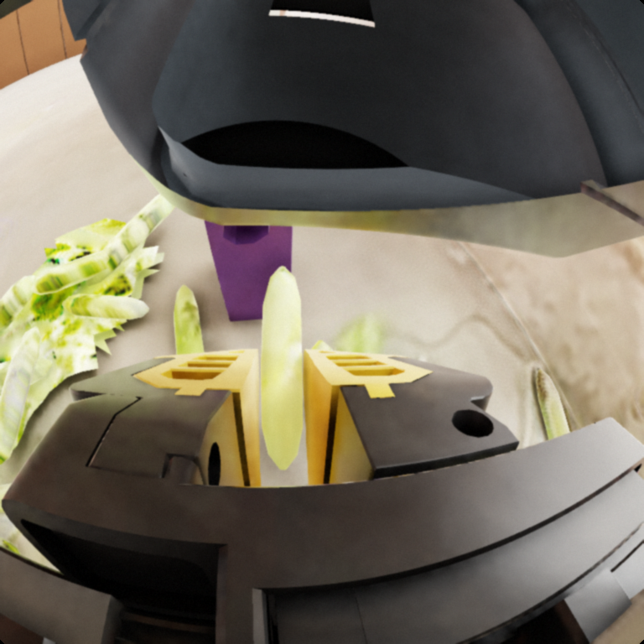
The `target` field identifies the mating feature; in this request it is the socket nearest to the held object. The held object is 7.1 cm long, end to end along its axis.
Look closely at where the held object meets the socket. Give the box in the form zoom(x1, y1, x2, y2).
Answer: zoom(170, 160, 400, 390)
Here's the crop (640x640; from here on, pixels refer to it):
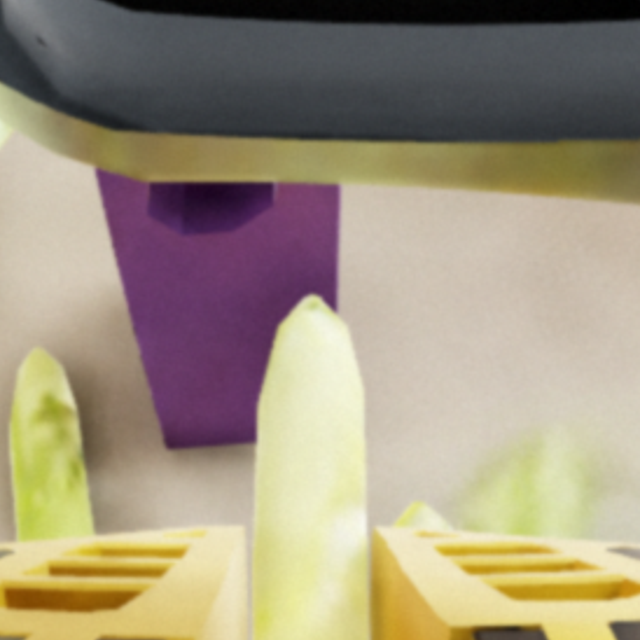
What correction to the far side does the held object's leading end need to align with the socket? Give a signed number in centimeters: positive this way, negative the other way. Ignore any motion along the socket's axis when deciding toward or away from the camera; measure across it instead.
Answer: -1.37
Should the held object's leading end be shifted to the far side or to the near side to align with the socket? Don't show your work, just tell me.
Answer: Near side
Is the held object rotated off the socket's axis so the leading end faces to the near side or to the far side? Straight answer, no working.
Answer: Near side
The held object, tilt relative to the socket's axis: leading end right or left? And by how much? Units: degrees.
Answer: Right, 5.3°
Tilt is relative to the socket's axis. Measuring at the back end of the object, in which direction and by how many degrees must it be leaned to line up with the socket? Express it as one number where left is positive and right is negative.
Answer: -5.3°
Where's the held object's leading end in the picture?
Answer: (311, 298)
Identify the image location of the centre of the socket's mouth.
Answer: (212, 191)
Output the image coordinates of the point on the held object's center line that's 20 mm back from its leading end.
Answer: (309, 440)
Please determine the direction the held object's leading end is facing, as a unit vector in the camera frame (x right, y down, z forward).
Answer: [-0.03, -0.95, 0.30]
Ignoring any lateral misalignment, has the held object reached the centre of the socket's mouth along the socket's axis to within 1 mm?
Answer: No
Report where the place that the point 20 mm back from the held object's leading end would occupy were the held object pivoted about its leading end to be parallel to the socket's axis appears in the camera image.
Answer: (325, 422)
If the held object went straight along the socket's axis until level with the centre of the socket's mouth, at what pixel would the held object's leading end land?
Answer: (308, 260)
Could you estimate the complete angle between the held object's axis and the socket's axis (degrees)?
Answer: 15.3°
